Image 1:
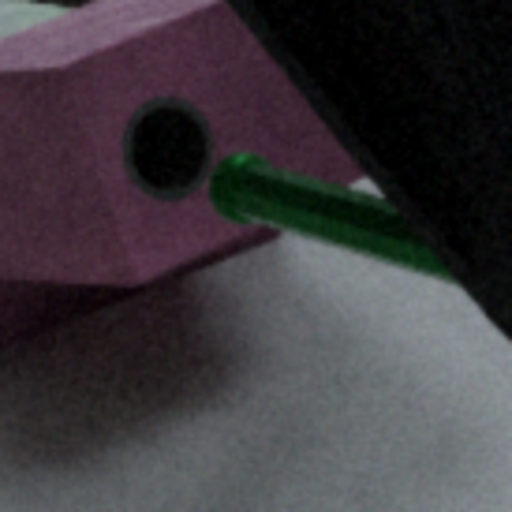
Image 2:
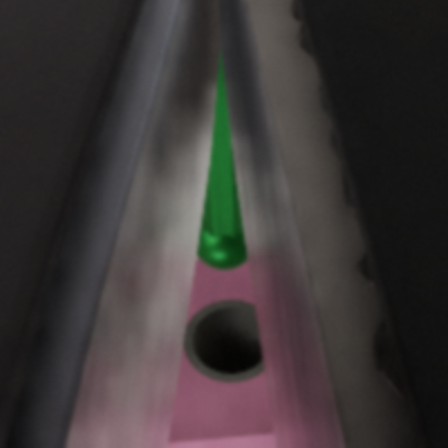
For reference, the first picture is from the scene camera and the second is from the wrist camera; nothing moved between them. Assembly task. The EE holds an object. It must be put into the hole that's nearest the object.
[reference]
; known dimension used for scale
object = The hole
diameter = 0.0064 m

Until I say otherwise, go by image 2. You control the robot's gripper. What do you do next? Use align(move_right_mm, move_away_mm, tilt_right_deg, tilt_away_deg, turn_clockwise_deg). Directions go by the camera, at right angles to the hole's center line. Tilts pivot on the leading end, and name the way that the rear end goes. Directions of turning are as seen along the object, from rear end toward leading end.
align(0.2, -2.8, 0, -10, 0)
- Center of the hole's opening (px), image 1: (168, 148)
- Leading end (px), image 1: (225, 182)
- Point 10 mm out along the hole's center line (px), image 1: (234, 147)
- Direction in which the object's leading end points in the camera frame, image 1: [-0.59, -0.22, 0.78]
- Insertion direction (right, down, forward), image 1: [-0.56, -0.06, 0.83]
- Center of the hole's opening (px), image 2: (231, 339)
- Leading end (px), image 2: (225, 261)
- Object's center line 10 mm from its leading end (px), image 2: (221, 163)
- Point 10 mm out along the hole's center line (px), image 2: (228, 263)
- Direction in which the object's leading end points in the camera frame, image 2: [0.03, 0.89, 0.46]
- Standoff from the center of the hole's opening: 6.7 mm
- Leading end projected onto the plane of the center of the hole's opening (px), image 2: (227, 311)
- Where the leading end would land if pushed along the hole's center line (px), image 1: (181, 182)
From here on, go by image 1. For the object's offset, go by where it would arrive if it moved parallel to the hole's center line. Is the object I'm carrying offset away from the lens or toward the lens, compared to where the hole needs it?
It's offset away from the lens.
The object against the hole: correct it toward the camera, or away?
toward the camera
